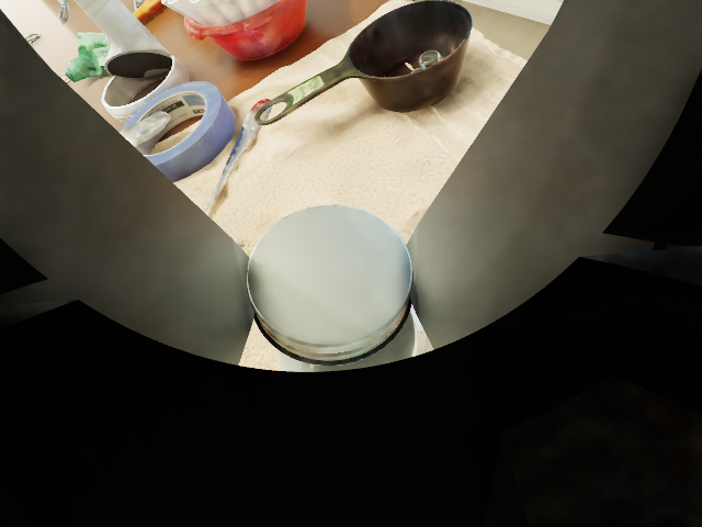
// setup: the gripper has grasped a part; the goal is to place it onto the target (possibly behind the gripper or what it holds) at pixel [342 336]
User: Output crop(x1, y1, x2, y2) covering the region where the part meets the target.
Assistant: crop(180, 150, 500, 470)
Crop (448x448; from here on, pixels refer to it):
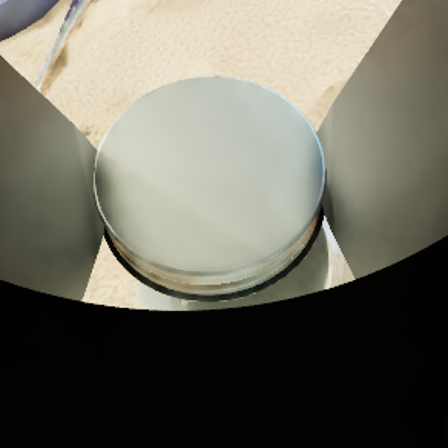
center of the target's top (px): (227, 260)
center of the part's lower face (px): (212, 192)
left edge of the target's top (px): (134, 269)
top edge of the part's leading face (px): (215, 103)
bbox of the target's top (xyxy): [135, 172, 328, 367]
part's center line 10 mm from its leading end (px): (209, 164)
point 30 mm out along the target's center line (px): (167, 189)
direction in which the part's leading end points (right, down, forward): [0.01, 0.54, 0.84]
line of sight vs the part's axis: 30°
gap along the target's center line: 6.2 mm
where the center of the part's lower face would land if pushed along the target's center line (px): (222, 205)
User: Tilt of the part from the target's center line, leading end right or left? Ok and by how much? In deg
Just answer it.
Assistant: left, 15°
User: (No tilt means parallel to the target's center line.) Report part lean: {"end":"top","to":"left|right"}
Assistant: {"end":"top","to":"right"}
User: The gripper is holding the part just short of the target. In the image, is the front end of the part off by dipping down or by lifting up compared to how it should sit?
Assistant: down
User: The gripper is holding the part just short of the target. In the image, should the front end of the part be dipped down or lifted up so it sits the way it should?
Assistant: up
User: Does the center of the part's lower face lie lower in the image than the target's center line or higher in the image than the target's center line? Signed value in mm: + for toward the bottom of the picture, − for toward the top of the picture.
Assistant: -11.7
